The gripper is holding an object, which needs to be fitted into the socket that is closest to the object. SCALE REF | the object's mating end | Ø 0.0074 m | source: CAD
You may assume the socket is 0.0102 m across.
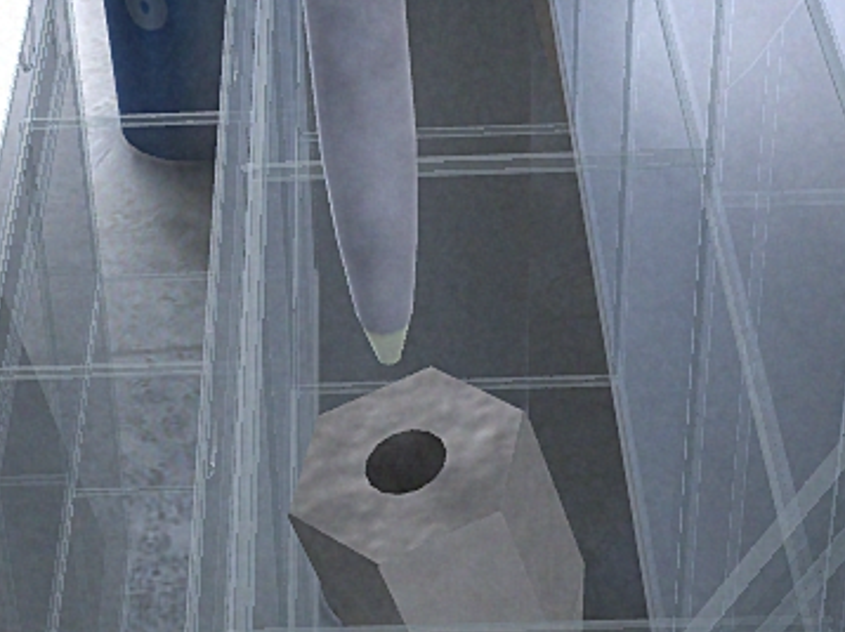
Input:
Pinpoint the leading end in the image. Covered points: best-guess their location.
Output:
(389,357)
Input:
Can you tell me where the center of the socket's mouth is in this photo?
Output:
(405,461)
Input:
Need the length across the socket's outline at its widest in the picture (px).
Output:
84 px
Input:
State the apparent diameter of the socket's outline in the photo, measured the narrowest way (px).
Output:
61 px
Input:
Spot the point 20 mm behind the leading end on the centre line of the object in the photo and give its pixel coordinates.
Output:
(376,220)
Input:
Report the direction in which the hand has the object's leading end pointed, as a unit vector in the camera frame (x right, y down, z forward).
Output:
[0.11, 0.78, 0.62]
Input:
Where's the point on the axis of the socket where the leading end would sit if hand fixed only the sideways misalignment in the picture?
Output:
(374,390)
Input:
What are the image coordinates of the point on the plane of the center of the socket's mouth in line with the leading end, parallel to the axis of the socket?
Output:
(419,429)
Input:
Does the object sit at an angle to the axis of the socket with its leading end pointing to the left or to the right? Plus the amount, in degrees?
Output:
left, 14°
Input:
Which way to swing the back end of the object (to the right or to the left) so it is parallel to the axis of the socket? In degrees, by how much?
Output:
left, 14°
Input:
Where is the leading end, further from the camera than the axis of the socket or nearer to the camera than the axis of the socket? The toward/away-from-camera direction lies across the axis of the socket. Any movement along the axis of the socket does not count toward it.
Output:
further
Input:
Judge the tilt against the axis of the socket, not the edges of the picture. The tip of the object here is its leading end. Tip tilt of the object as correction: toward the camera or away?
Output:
As correction, the tip should be tilted 2° away from the camera.
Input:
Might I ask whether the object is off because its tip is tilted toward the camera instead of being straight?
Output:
Yes
